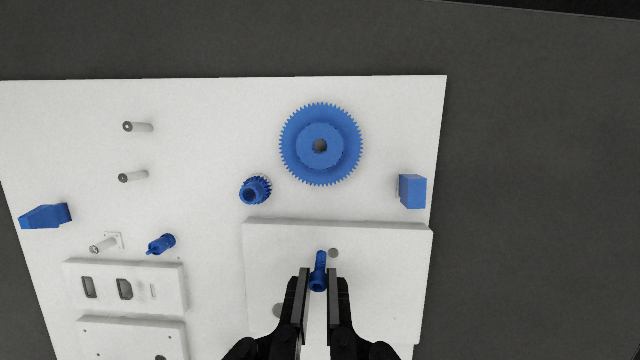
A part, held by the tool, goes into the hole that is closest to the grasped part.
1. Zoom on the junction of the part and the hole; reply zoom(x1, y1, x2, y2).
zoom(260, 200, 360, 300)
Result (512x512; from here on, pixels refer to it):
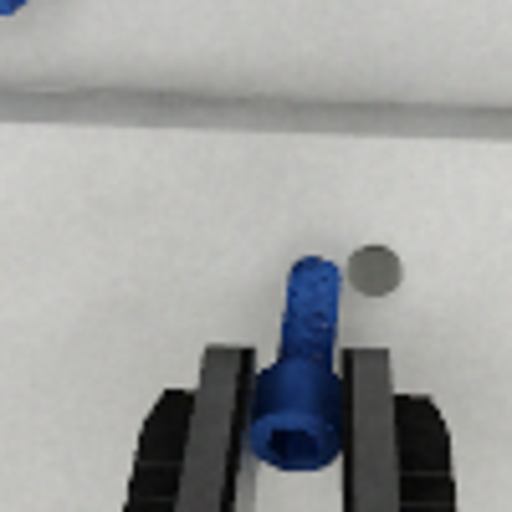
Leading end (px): [315, 272]
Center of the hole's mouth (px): [374, 271]
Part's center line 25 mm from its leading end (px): [298, 420]
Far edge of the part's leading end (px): [315, 291]
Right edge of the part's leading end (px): [342, 275]
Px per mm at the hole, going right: 6.4
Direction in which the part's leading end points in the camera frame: [0.10, -0.47, 0.87]
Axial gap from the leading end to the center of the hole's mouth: 2.1 mm
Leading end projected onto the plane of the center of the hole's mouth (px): [316, 265]
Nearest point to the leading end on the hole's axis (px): [374, 278]

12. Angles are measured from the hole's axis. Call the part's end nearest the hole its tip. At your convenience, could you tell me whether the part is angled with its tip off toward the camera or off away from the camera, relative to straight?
Toward

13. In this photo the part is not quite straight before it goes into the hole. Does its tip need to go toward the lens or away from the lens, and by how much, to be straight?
Away from the lens, 17°

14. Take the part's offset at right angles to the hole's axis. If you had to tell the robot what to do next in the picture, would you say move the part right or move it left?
I'd say move it right.

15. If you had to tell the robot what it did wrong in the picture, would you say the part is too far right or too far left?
I'd say it's too far left.

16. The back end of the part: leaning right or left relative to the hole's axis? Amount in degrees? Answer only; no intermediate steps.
Left, 1°

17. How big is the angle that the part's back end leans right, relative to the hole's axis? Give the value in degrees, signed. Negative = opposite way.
-1
